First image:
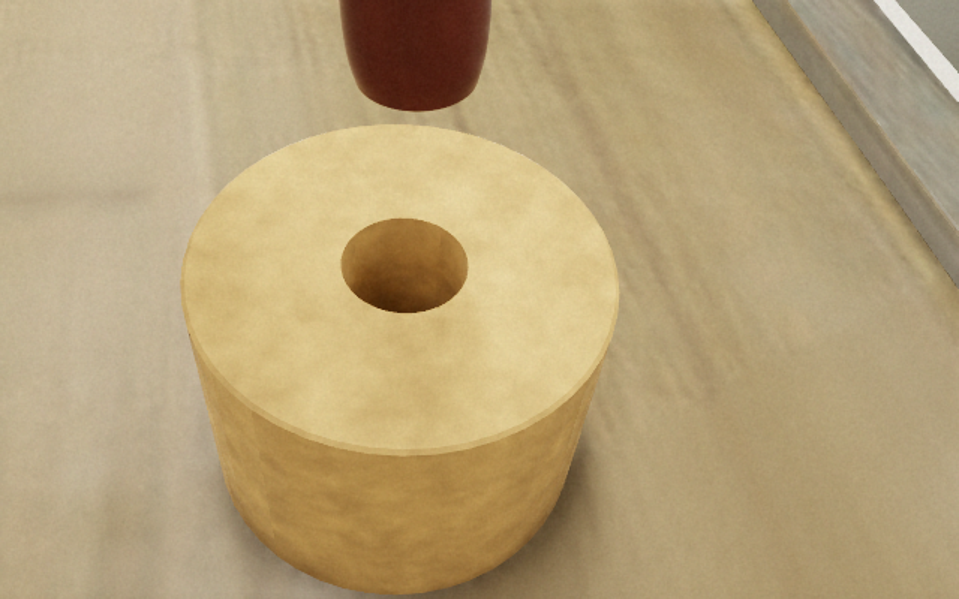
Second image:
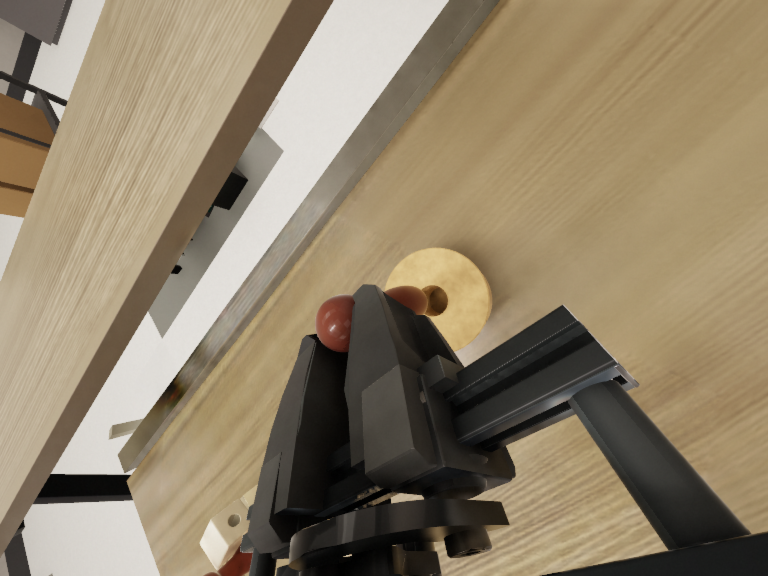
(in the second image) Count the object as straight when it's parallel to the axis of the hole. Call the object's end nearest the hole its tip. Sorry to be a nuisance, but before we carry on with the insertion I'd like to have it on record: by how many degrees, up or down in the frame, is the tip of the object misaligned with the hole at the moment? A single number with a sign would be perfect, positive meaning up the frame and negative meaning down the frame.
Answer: +5°
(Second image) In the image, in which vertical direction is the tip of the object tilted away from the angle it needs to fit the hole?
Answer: Up
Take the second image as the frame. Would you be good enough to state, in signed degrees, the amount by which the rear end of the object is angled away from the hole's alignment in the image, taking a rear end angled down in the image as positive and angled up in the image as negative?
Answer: +5°
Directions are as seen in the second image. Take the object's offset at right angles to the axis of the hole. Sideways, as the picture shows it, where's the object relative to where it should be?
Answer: Too far left
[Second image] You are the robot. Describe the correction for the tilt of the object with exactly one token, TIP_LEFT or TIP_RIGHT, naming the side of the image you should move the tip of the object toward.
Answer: TIP_LEFT
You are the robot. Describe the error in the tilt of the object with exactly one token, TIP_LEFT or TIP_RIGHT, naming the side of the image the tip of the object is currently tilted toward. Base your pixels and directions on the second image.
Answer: TIP_RIGHT
